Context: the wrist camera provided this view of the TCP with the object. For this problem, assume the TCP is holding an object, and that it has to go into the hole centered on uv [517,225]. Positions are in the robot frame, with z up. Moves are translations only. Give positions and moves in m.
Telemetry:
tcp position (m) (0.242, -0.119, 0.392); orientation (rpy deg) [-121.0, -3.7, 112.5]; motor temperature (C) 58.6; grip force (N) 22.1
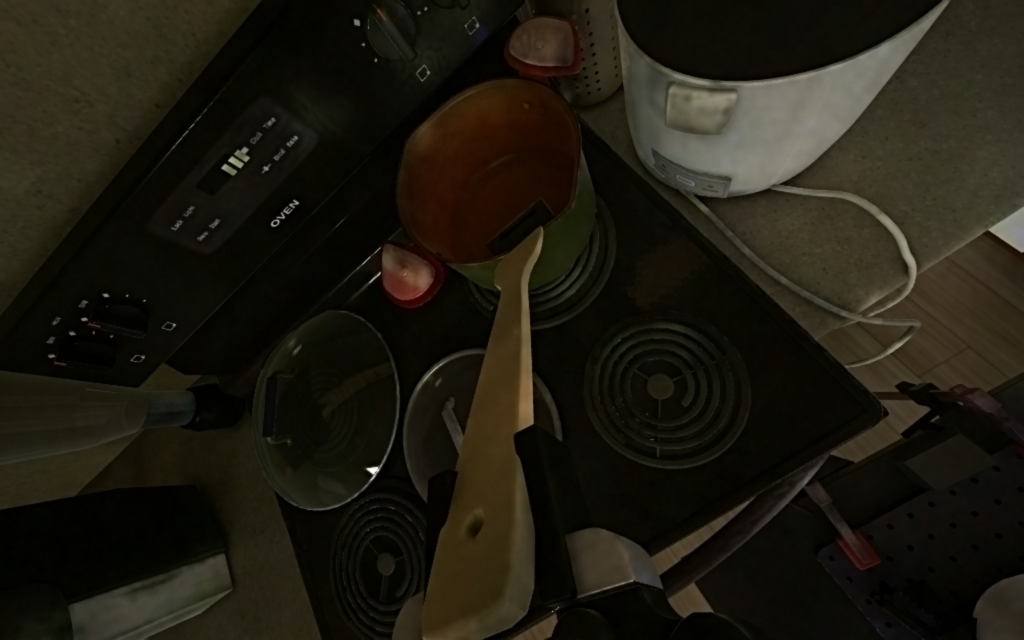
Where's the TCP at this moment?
(0.242, -0.119, 0.392)
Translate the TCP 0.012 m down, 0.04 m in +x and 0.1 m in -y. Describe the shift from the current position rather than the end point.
(0.040, -0.100, -0.012)
